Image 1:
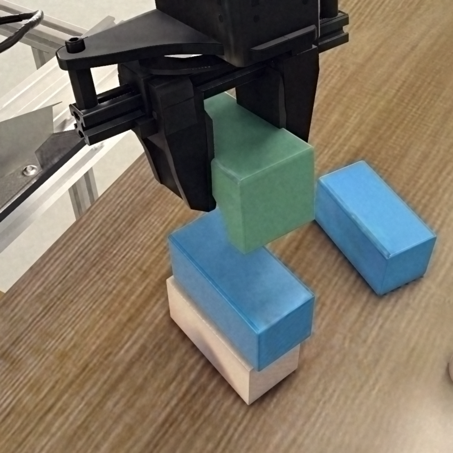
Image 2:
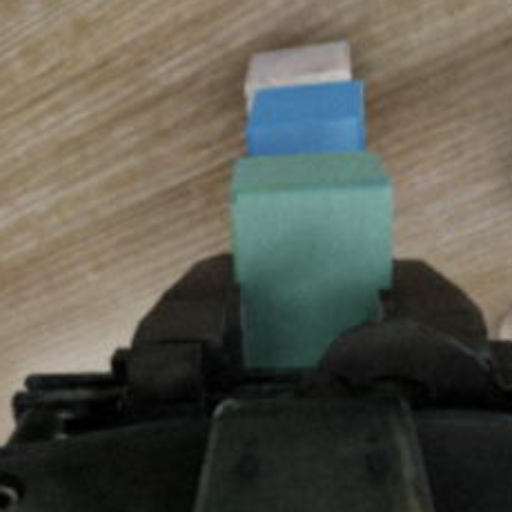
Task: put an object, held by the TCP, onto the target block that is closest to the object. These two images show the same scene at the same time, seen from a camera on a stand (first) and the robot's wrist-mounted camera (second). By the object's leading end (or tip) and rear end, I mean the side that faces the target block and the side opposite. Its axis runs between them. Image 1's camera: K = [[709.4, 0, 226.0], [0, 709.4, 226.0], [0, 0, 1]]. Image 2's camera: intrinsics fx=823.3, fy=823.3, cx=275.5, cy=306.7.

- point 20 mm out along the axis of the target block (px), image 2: (312, 272)

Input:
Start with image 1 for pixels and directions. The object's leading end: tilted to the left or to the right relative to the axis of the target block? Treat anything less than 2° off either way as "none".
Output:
right

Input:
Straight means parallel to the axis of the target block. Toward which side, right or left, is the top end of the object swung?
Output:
left
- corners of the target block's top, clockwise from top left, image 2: (243, 126), (364, 117), (373, 326), (270, 332)

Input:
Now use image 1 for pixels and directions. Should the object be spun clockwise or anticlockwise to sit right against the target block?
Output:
anticlockwise

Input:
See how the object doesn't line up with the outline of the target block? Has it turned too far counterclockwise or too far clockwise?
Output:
clockwise
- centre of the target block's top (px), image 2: (313, 233)
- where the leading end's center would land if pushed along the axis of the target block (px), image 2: (313, 218)
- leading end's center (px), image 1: (231, 197)
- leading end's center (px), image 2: (310, 287)
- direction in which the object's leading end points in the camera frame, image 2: [0.04, -0.38, 0.92]

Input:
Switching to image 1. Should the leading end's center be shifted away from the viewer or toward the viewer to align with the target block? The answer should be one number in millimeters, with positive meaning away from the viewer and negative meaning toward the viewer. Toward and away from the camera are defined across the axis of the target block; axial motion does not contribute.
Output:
-3.8
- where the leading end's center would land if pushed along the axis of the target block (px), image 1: (232, 256)
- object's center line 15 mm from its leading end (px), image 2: (310, 312)
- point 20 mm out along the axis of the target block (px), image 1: (238, 230)
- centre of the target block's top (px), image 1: (238, 263)
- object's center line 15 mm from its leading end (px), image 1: (227, 163)

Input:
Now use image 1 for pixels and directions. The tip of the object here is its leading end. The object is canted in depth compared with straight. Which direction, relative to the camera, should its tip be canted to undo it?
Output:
Away from the camera

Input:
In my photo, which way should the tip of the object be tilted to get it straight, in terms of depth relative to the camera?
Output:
Away from the camera
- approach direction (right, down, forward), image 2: [0.05, -0.55, 0.83]

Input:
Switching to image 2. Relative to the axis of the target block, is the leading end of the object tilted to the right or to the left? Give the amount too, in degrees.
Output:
1° left

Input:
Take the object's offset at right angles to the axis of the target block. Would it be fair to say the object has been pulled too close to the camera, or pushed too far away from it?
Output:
pulled

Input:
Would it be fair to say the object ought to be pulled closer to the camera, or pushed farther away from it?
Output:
pushed
